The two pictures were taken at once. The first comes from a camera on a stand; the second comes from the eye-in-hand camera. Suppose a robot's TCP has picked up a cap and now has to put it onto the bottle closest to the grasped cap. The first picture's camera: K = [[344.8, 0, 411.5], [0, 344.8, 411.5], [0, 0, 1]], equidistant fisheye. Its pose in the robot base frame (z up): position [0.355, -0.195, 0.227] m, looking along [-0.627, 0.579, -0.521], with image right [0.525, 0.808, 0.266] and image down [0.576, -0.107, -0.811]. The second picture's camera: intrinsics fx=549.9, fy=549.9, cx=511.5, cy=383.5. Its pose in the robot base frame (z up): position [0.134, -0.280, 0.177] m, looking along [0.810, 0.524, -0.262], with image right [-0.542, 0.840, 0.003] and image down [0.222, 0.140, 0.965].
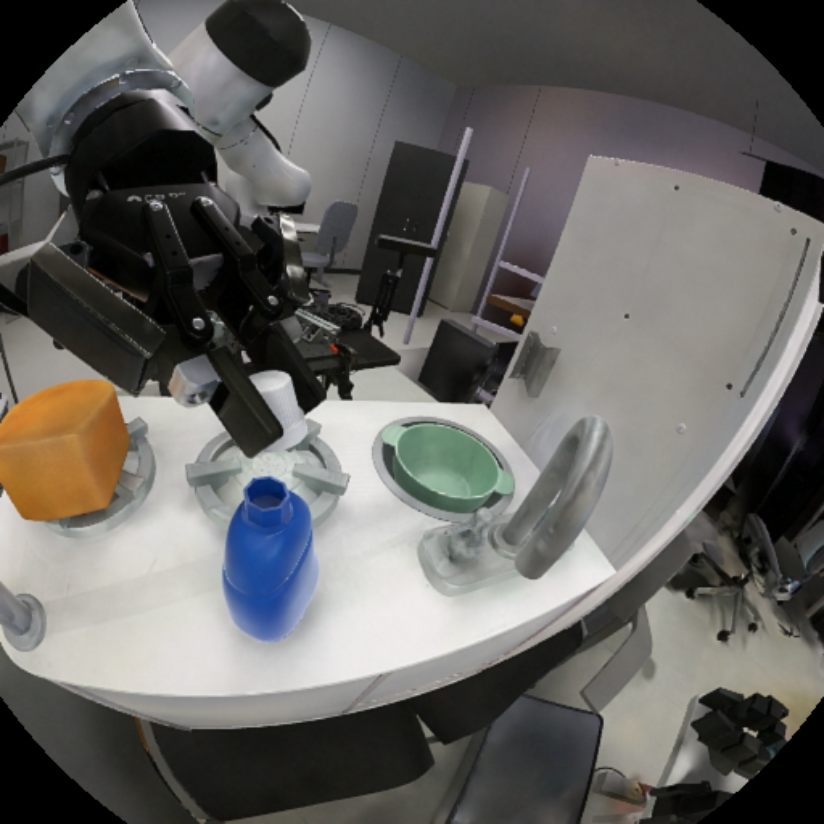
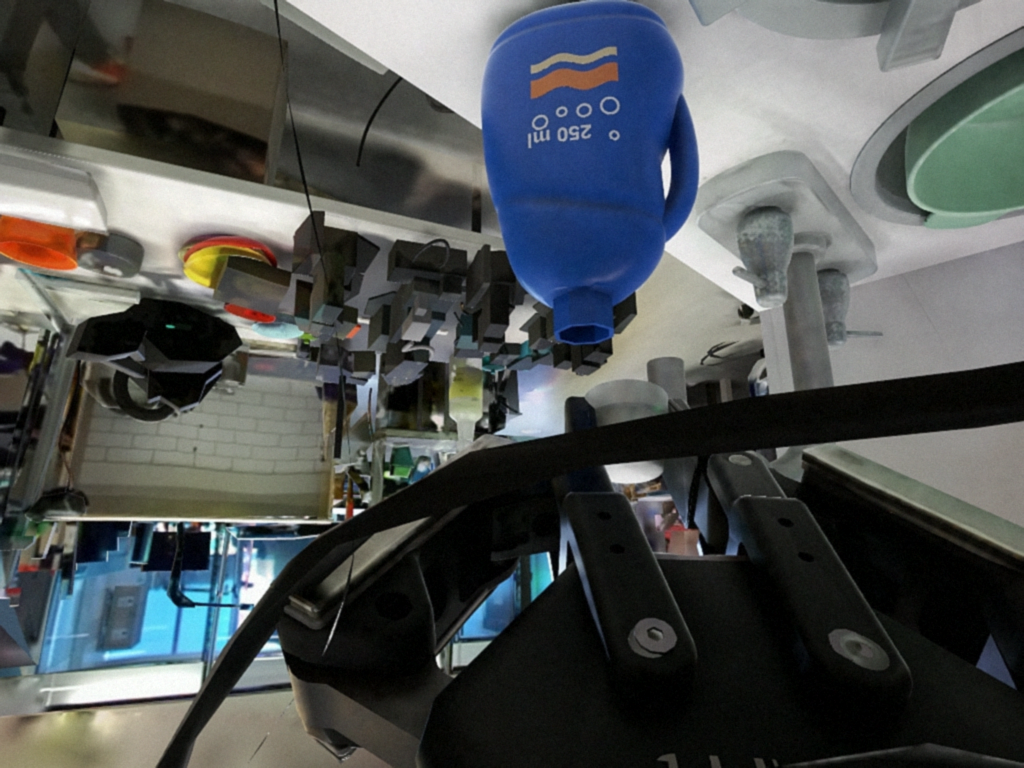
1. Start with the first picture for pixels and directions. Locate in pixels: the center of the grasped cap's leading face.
(276, 434)
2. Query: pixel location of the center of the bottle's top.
(266, 492)
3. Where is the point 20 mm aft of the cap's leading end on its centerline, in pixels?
(267, 388)
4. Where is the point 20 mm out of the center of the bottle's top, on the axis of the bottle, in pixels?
(266, 457)
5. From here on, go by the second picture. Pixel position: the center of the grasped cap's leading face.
(625, 399)
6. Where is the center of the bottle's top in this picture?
(584, 334)
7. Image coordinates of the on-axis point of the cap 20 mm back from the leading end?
(629, 461)
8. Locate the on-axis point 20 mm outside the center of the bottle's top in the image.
(586, 395)
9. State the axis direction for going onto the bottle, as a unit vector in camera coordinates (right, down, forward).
[0.00, -0.97, 0.26]
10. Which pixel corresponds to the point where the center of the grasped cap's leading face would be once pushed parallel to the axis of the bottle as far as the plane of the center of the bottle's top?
(621, 329)
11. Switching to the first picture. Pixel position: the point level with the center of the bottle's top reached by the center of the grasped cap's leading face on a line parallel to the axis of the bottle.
(275, 473)
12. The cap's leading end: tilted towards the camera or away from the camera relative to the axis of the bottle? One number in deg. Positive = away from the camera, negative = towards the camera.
-8
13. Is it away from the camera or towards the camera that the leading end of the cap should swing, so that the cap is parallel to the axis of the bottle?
Away
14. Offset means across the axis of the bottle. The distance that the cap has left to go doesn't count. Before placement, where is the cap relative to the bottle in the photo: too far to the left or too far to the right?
It's too far to the right.
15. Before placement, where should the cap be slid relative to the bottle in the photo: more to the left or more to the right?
It should be slid more to the left.
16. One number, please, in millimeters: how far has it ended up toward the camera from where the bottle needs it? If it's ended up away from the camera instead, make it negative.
-11.2 mm
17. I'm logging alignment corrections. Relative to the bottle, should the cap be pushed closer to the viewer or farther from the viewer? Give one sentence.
It should be pushed closer to the viewer.
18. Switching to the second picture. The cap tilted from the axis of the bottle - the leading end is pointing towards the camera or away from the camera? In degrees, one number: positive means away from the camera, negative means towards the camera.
15
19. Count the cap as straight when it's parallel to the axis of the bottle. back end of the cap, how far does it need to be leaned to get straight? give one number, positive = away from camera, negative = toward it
+15°
